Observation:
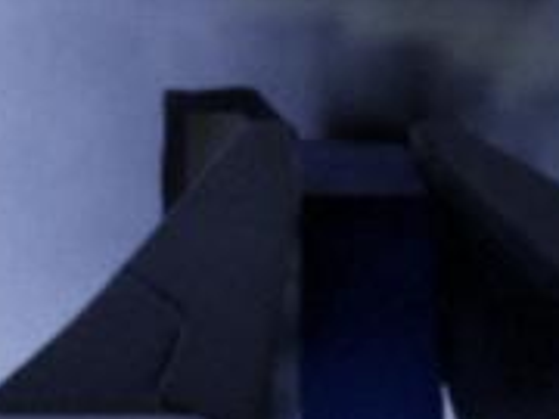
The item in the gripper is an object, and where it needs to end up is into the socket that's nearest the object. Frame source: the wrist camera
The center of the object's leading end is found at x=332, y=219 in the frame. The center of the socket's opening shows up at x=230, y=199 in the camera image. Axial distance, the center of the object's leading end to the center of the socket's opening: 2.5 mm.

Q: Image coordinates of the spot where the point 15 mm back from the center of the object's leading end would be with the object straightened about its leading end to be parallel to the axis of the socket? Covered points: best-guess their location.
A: x=352, y=271

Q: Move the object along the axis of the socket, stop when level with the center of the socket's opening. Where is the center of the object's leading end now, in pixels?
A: x=329, y=212

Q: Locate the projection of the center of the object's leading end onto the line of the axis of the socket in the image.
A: x=230, y=206

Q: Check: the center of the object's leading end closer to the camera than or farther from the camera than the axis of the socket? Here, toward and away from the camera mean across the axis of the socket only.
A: Farther

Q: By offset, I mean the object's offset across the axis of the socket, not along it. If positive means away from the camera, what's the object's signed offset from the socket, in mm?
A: +4.0 mm

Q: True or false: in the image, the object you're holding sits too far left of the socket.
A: False

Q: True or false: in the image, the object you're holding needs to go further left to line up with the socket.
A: True
